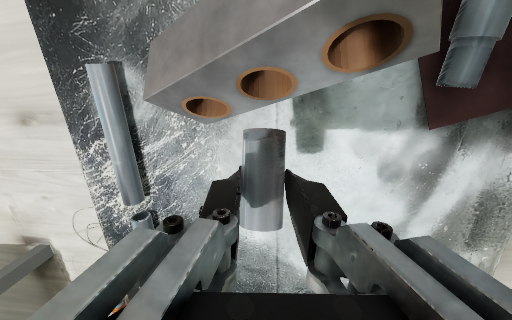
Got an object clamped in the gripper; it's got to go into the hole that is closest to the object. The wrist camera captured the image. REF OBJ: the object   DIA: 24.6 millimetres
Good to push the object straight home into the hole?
No. Swing the object's tail end 11 degrees toward the viewer, pivoting on its leading end. Shift the object 13.6 mm toward the viewer. Then guide it straight in.
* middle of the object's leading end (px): (264, 131)
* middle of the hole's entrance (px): (266, 85)
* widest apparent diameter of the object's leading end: 43 px
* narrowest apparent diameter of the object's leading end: 7 px
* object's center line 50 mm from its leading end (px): (261, 219)
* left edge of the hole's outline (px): (240, 85)
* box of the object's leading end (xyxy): [243, 127, 286, 134]
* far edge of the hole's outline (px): (265, 98)
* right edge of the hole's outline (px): (292, 85)
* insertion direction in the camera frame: [0.02, -0.98, 0.21]
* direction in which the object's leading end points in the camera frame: [0.04, -1.00, 0.02]
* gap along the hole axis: 20.9 mm
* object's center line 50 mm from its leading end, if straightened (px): (263, 222)
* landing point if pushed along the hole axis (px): (265, 98)
